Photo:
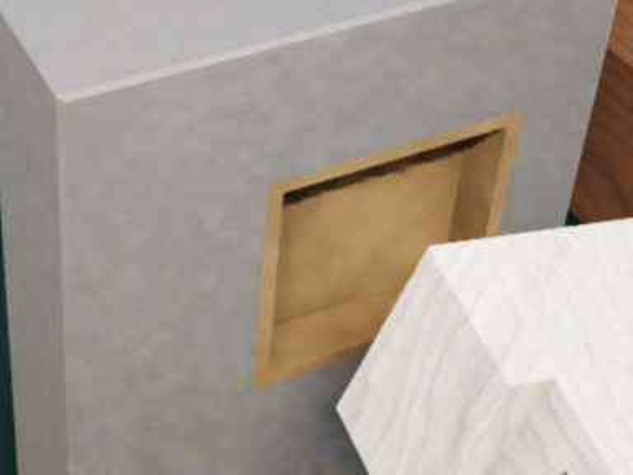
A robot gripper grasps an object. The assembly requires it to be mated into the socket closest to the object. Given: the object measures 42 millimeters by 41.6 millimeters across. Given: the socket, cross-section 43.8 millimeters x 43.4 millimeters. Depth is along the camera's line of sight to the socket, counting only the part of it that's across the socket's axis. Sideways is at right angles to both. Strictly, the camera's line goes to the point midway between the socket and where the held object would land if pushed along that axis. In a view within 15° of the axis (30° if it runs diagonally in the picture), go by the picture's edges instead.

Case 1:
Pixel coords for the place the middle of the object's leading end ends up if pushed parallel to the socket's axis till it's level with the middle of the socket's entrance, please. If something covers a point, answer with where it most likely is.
(406, 217)
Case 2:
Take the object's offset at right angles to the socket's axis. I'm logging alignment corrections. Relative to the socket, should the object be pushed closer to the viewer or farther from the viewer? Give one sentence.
It should be pushed farther from the viewer.
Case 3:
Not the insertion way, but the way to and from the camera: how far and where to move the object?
4 mm farther from the camera
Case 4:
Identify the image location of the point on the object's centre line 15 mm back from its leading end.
(530, 387)
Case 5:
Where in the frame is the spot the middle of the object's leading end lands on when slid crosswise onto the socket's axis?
(461, 350)
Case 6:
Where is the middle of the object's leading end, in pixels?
(486, 313)
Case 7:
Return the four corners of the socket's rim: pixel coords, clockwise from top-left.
(283, 193), (506, 126), (471, 306), (267, 375)
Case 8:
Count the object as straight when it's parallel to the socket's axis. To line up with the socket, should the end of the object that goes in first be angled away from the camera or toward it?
away
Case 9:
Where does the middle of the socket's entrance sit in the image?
(384, 253)
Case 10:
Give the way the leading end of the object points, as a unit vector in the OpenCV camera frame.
[-0.37, -0.73, 0.58]
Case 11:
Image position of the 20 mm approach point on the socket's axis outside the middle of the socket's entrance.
(445, 329)
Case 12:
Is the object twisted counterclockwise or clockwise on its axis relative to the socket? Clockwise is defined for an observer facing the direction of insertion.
clockwise
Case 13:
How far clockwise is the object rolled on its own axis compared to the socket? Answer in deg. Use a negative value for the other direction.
11
